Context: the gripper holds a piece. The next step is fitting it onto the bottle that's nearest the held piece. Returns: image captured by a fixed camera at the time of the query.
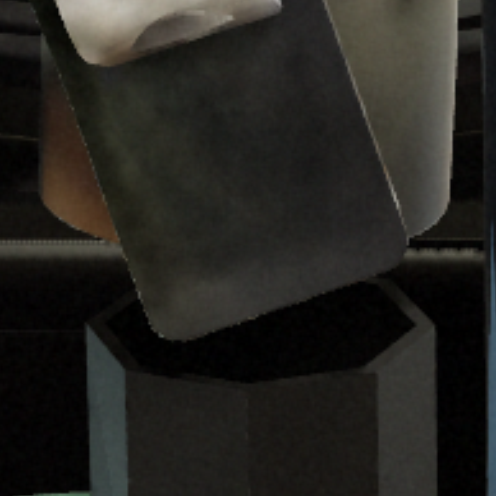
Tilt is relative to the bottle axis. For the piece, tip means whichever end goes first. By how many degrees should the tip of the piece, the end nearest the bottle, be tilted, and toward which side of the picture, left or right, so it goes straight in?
3.9° to the right

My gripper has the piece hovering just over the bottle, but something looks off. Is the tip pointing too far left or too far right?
Too far left.

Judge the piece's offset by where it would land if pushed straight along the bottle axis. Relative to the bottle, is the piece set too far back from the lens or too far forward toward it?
Too far back from the lens, 8 mm.

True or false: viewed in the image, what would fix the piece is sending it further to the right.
True

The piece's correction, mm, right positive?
1 mm
